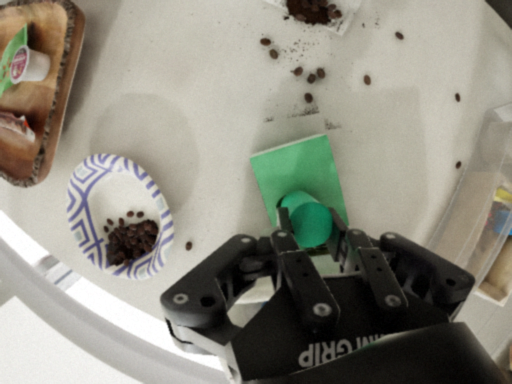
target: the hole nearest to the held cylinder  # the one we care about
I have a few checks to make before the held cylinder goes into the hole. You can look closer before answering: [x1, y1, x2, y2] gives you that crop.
[240, 180, 340, 280]
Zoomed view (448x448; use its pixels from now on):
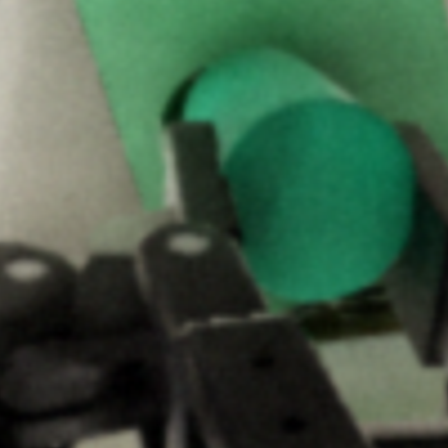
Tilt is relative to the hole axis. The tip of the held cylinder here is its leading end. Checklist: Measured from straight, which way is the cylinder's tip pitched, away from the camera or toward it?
The tip is pitched 6° away from the camera.
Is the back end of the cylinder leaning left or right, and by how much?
Right, 4°
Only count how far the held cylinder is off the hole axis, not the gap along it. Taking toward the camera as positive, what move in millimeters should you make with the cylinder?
-2 mm
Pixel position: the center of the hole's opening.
[236, 134]
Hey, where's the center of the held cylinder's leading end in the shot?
[257, 122]
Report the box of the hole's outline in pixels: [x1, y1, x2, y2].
[159, 59, 312, 205]
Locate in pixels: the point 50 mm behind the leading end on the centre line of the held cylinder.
[305, 185]
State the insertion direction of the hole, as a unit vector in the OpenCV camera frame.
[0.06, -0.24, 0.97]
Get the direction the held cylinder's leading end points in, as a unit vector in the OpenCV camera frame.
[0.03, -0.12, 0.99]
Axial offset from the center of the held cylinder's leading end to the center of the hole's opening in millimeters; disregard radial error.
Can't tell exactly from this far: probably 0 to 19 mm. A closer look would settle it.
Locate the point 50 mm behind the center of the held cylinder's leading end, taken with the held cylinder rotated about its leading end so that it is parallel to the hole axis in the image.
[293, 224]
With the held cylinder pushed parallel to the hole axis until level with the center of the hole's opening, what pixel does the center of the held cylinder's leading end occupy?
[255, 116]
